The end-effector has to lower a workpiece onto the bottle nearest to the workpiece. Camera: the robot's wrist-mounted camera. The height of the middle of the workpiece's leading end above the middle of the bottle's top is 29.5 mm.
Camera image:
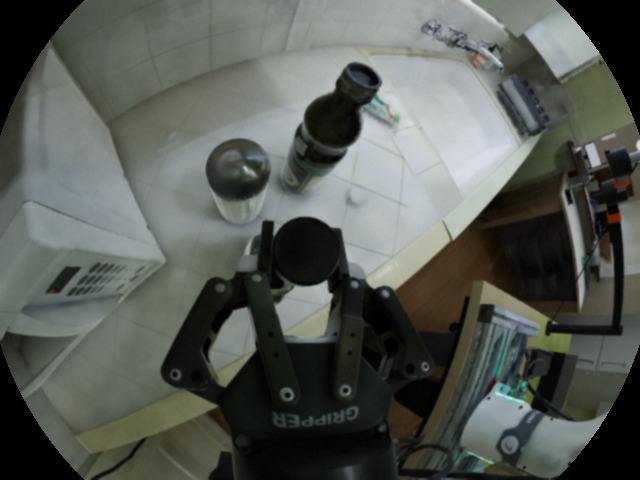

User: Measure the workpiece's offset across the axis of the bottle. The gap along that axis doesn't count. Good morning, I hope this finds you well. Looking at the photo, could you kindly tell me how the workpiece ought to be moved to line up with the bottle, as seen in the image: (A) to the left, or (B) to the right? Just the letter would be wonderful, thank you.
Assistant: A

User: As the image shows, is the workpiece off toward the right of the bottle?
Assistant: Yes

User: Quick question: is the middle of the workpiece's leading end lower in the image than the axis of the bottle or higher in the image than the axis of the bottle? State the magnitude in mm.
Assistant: higher, 9 mm

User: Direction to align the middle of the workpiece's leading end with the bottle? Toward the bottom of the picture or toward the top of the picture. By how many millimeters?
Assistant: down, 9 mm

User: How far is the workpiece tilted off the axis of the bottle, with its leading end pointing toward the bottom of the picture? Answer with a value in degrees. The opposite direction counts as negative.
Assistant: 2.3

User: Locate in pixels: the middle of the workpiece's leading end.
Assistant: (302, 253)

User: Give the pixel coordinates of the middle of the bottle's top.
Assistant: (276, 268)

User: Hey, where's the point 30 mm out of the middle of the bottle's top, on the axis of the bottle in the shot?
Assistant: (281, 268)

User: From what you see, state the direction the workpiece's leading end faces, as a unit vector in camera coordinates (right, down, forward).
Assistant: [-0.26, 0.18, 0.95]

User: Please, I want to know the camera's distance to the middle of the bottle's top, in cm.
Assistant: 17.0 cm

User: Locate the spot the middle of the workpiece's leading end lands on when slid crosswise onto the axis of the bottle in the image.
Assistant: (281, 268)

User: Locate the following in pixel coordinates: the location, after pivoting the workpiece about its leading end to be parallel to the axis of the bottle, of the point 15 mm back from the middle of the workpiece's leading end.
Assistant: (308, 251)

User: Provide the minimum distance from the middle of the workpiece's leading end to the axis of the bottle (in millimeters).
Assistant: 16 mm
